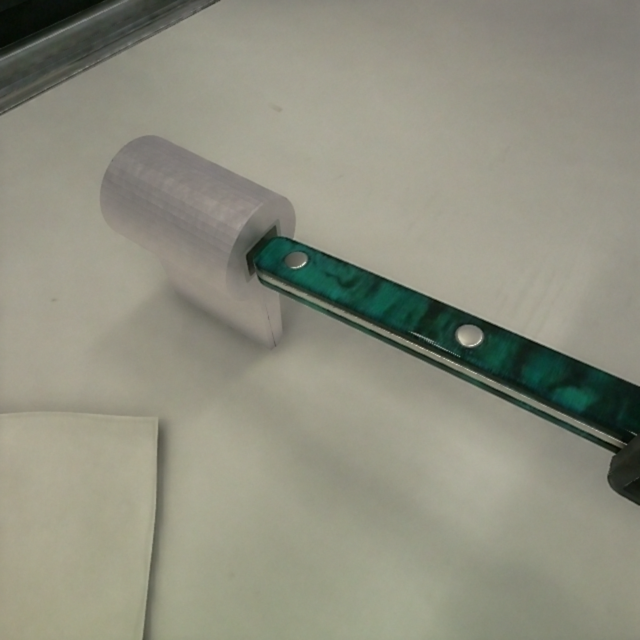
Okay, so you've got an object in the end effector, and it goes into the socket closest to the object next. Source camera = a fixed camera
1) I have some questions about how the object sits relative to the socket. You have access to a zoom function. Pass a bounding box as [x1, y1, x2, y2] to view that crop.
[230, 160, 430, 360]
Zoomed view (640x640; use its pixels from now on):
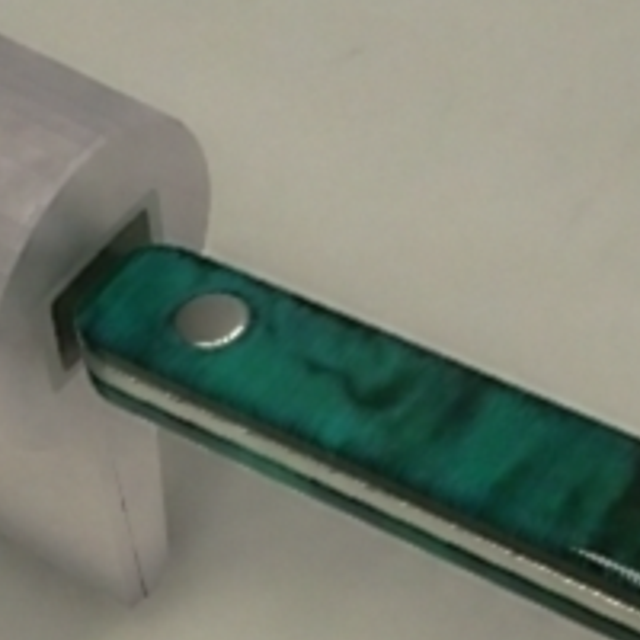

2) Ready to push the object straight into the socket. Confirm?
Not yet. Tilt the object's back end 3° down in the image and 5° away from the camera, pivoting on its leading end. Move the object 1 mm up in the image and 1 mm away from the camera. Then push it straight in.
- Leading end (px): [102, 306]
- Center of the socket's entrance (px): [105, 291]
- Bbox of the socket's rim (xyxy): [48, 201, 156, 378]
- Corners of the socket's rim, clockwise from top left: [147, 201], [156, 279], [63, 378], [48, 303]
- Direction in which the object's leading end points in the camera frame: [-0.82, -0.40, 0.41]
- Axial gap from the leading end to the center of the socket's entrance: 1 mm
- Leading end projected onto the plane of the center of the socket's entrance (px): [91, 300]
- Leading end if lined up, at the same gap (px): [116, 296]
